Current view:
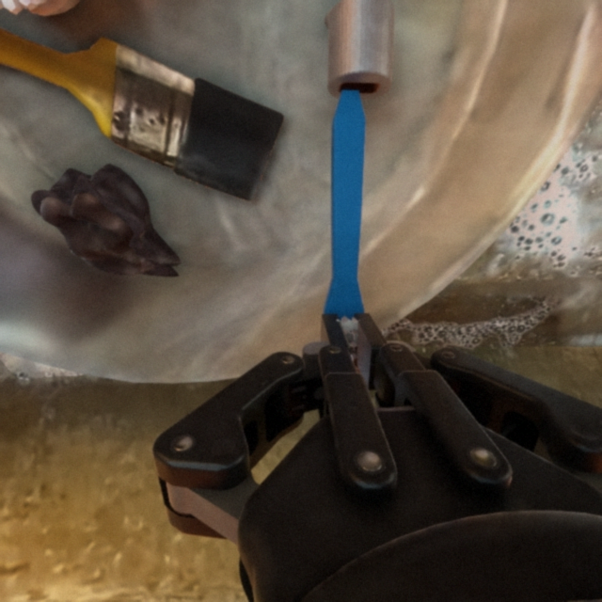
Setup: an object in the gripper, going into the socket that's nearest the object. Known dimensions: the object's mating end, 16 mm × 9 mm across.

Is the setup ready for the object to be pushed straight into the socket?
No. Shift the object 4.5 mm to the right and 2.2 mm away from the viewer. Then push it straight in.
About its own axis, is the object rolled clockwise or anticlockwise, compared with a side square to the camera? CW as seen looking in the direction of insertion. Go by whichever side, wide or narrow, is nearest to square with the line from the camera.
clockwise
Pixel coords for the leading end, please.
(349, 92)
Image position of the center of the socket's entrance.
(359, 88)
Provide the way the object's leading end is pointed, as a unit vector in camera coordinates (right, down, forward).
[0.00, -0.98, -0.19]
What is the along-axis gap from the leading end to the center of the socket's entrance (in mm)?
2.6
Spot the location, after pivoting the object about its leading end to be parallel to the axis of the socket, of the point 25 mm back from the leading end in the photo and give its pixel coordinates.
(347, 148)
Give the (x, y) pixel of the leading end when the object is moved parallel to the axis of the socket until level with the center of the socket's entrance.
(349, 86)
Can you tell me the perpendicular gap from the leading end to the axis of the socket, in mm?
5.0
